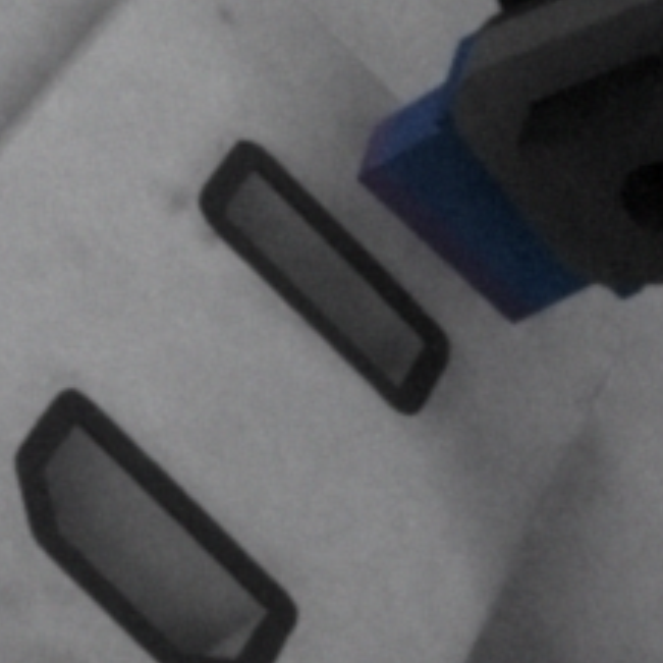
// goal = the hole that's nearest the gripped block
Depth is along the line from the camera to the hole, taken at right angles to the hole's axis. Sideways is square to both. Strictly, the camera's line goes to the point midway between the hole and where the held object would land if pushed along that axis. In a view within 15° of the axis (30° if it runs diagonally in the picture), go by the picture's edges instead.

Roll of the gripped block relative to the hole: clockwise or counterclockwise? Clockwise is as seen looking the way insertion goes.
Counterclockwise
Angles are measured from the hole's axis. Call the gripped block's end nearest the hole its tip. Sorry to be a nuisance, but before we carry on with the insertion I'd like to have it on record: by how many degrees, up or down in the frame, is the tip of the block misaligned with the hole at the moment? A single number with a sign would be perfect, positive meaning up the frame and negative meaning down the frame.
+7°
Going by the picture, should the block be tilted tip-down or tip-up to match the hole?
tip-down
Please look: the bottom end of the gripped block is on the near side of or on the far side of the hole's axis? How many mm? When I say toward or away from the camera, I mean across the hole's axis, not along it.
5.5 mm to the far side
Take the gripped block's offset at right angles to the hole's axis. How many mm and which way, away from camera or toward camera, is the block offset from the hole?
5.5 mm away from the camera.
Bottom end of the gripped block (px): [443, 225]
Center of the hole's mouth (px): [327, 276]
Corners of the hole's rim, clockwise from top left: [256, 163], [430, 338], [400, 391], [221, 212]
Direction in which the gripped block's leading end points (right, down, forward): [-0.68, 0.40, 0.61]
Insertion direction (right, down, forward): [-0.63, 0.51, 0.58]
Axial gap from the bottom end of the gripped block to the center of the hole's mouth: 7.8 mm
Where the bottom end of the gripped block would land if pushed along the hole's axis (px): [379, 275]
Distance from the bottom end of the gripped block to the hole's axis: 6.0 mm
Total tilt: 7°
